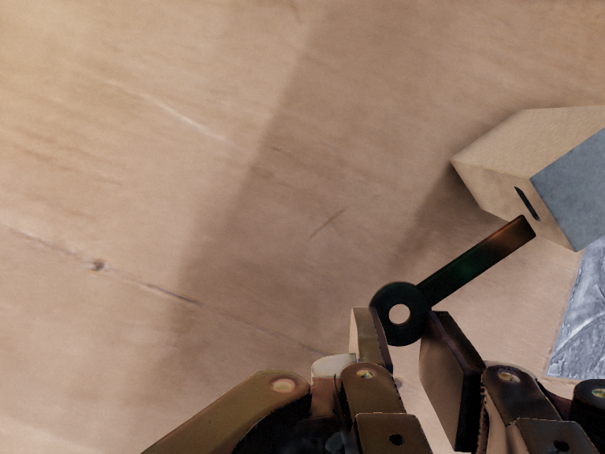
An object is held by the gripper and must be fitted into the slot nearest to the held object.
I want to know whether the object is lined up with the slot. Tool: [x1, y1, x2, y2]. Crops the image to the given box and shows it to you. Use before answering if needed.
[420, 150, 600, 330]
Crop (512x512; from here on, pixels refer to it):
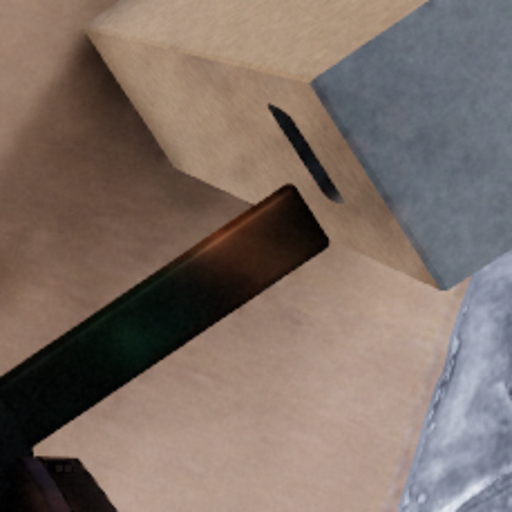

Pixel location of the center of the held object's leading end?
(313, 212)

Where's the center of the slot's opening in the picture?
(306, 154)

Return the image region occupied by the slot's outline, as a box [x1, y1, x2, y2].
[268, 103, 344, 204]

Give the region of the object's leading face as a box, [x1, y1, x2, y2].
[290, 180, 334, 243]

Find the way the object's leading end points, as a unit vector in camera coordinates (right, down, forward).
[0.80, -0.58, -0.11]

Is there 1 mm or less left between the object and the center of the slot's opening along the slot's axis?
No

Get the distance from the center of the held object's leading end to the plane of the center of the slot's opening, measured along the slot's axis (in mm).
3.6 mm

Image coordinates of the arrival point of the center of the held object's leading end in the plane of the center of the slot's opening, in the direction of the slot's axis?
(344, 191)

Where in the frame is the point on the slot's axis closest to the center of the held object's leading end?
(276, 174)

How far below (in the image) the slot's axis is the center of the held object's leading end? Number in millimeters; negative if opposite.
+5.2

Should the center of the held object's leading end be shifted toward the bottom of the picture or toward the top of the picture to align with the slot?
Up

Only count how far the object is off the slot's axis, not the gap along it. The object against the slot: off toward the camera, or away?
toward the camera

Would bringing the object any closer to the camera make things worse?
Yes

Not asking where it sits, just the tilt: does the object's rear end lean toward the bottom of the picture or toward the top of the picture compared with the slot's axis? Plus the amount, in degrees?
Down, 1°

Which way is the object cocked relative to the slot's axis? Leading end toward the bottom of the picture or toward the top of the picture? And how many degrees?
Up, 1°
